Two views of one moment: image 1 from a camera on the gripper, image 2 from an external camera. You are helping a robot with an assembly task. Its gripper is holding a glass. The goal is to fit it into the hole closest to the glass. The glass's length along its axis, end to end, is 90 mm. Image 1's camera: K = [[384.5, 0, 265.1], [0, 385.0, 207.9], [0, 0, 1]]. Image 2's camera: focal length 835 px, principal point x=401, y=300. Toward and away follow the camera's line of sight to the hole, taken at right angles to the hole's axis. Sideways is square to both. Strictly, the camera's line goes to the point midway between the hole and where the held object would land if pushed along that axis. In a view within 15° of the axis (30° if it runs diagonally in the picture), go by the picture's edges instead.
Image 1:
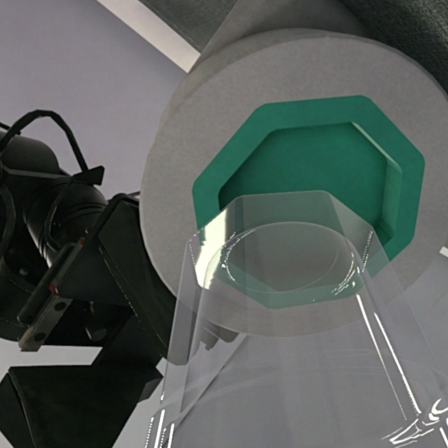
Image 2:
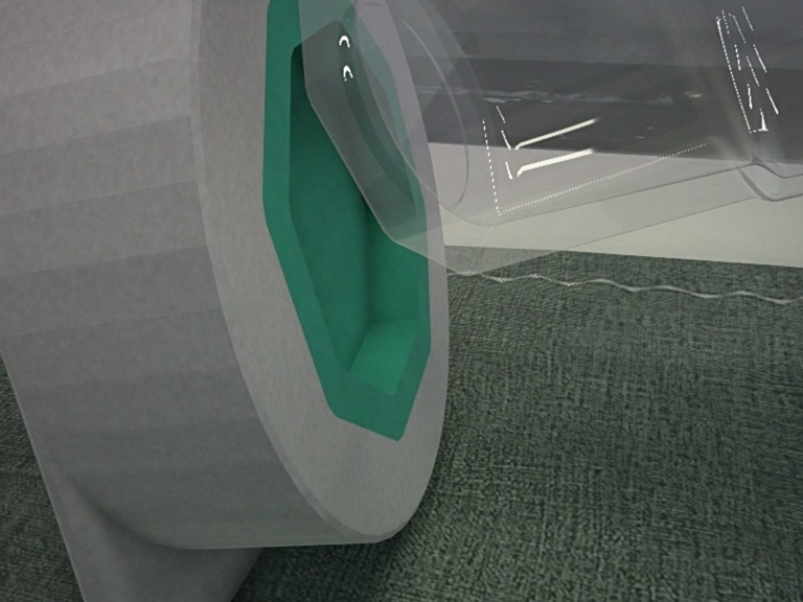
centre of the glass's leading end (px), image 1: x=280, y=257
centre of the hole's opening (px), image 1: x=312, y=215
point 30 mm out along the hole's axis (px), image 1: x=340, y=261
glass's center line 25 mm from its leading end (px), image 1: x=289, y=322
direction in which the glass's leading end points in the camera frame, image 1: [-0.09, -0.69, 0.72]
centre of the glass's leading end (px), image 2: x=408, y=107
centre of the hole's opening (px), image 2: x=366, y=210
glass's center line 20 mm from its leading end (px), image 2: x=503, y=62
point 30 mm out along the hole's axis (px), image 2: x=520, y=185
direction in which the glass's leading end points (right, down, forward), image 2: [-0.82, 0.28, 0.50]
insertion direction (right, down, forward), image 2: [-0.95, 0.12, 0.29]
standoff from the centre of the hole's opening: 11.8 mm
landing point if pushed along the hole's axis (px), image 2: x=349, y=119
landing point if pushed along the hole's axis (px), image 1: x=273, y=240

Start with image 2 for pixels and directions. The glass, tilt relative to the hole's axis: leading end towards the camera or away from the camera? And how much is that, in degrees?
12° away

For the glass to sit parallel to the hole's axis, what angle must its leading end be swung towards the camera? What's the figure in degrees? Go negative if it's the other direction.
12
